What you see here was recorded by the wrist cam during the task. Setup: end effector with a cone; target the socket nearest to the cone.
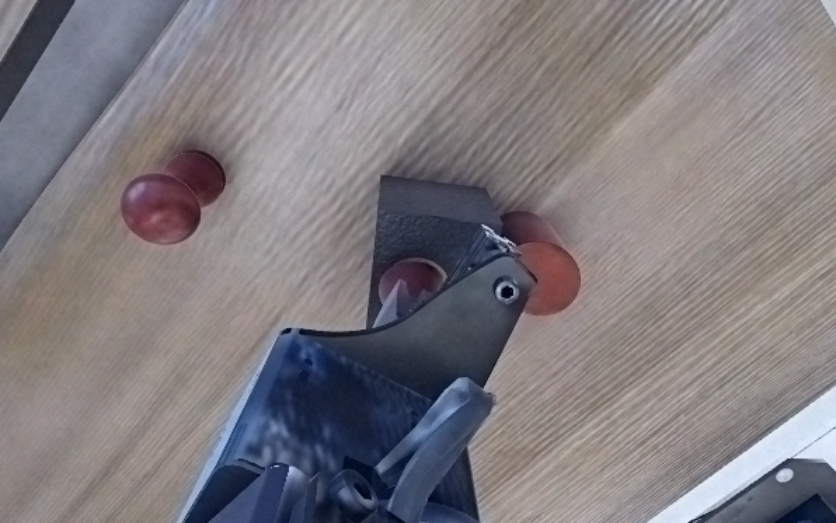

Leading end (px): (408, 289)
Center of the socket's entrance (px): (415, 288)
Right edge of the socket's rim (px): (445, 286)
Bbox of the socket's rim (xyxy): [385, 261, 445, 314]
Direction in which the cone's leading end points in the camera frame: [-0.11, -0.33, 0.94]
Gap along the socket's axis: 4 mm
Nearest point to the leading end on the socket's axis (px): (416, 293)
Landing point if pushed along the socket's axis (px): (408, 284)
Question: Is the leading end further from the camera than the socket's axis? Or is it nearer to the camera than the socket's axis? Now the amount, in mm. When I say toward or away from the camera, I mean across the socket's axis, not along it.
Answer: 2 mm nearer
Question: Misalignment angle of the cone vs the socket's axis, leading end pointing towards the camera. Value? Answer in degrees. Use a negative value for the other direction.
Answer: -8.0
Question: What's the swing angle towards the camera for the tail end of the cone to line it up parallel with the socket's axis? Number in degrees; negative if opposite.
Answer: -8.0
